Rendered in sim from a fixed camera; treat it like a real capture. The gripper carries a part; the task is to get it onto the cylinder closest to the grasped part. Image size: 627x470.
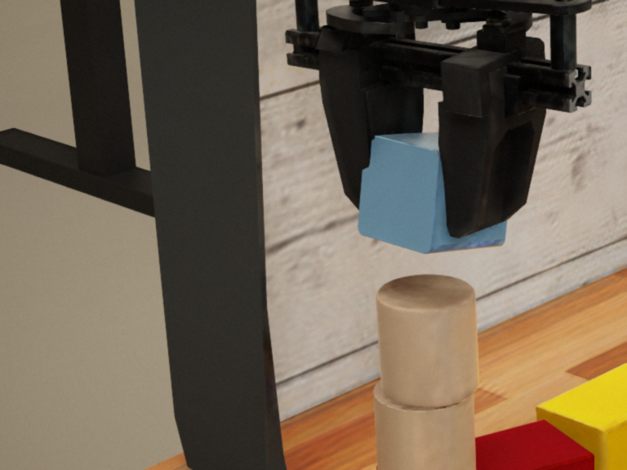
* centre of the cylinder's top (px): [425, 290]
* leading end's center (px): [430, 240]
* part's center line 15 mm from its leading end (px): [435, 188]
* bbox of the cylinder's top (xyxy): [375, 272, 474, 309]
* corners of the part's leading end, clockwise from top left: [357, 234], [431, 227], [504, 247], [429, 255]
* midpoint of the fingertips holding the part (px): [434, 212]
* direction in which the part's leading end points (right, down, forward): [-0.07, 0.98, 0.20]
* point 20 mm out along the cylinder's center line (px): [422, 224]
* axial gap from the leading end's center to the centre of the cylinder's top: 15.8 mm
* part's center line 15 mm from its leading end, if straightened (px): [428, 190]
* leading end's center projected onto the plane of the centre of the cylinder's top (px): [432, 292]
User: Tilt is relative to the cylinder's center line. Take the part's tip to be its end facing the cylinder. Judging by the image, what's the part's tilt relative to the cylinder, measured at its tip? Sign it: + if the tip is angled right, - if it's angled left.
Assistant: -7°
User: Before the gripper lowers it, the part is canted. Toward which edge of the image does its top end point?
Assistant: Right
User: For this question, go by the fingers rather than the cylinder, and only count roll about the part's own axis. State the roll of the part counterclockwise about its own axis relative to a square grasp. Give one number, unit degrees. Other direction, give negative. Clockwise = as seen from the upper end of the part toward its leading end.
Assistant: -7
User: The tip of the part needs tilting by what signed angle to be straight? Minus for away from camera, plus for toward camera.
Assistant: -9°
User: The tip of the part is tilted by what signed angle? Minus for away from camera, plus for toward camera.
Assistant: +9°
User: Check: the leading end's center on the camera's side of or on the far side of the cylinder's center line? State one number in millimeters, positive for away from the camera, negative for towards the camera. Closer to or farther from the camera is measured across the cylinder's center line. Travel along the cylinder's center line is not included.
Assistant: -1.9
